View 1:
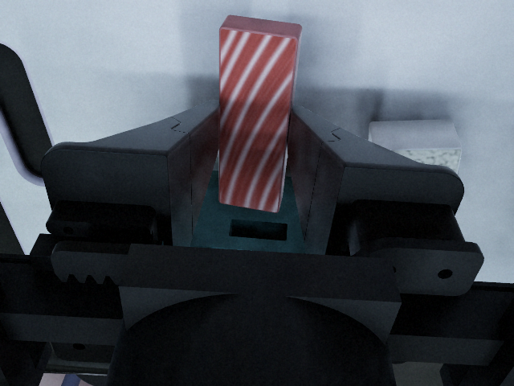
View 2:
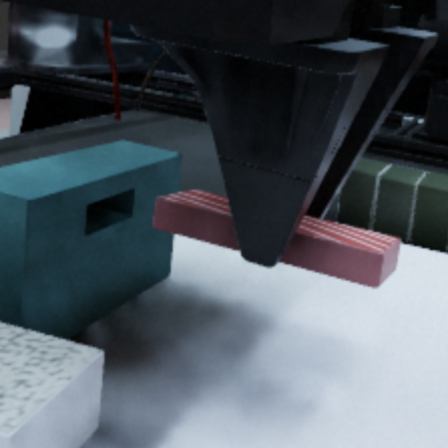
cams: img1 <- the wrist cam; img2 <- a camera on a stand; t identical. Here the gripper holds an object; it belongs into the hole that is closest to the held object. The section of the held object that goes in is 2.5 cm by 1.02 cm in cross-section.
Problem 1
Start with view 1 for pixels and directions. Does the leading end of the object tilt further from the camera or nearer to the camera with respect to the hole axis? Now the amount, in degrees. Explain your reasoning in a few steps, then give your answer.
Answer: If it were straight, the object would be seen about 48° from end-on
It's seen about 47° from end-on
Its tail end leans 48 - 47 = 1° nearer to the camera, so its leading end points further from the camera
So: 1 degree further
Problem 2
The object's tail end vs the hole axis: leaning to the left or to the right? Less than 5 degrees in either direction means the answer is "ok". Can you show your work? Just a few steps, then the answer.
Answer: Leading end at (250, 200)
50 mm back along its center line: (257, 95)
If it were straight, that would be at (254, 93)
The difference has a component of 2.8 px to the right
At about 2.88 px/mm, that's 2.8 / 2.88 = 1.0 mm
Its tail end leans asin(1.0 / 50) = 1° that way, so its leading end points to the left
So: ok
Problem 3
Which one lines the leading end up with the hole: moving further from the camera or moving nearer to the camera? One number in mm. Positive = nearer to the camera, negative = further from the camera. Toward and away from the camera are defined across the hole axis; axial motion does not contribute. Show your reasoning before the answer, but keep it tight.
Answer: View 1: leading end at (250, 200), hole at (258, 229)
View 2: leading end at (174, 207), hole at (111, 211)
Let g be the gap along the axis, d the offset away from view 1's camera, and s the offset to the right in view 1
s ≈ -3.8 mm
In view 1 it looks 11.8 mm out along the axis: 0.7 g + 0.71 d + 0.01 s = 11.8
In view 2 it looks -6.7 mm across the axis (down is positive): 0.89 d + 0.45 s = -6.7
Solving: g = 22.6 mm, d = -5.6 mm
So: -5.6
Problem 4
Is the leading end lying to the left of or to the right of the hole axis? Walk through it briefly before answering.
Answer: Leading end at (250, 200), hole at (258, 229)
Gap along the axis ≈ 22.5 mm
Pushed straight in, it lands at (249, 238)
Its miss has a component of 8.6 px to the left
Scale that way ≈ 2.24 px/mm
Offset = 8.6 / 2.24 = 3.8 mm
So: left
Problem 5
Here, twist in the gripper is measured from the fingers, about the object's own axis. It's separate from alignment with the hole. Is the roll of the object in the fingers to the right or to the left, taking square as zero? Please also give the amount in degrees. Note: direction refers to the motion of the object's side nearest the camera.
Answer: 10 degrees left
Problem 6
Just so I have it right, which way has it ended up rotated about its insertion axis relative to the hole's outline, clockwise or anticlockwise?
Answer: Clockwise
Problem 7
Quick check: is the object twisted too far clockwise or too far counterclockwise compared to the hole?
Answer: clockwise
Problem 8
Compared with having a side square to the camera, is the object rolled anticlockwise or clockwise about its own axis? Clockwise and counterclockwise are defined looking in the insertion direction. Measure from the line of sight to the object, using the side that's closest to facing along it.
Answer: clockwise
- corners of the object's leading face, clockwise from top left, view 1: (224, 187), (282, 197), (278, 214), (218, 203)
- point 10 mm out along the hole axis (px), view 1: (259, 213)
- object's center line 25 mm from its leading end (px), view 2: (239, 224)
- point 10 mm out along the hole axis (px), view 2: (135, 217)
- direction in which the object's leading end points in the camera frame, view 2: [-0.92, -0.17, 0.36]
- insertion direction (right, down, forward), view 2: [-0.93, -0.18, 0.34]
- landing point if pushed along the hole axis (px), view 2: (118, 192)
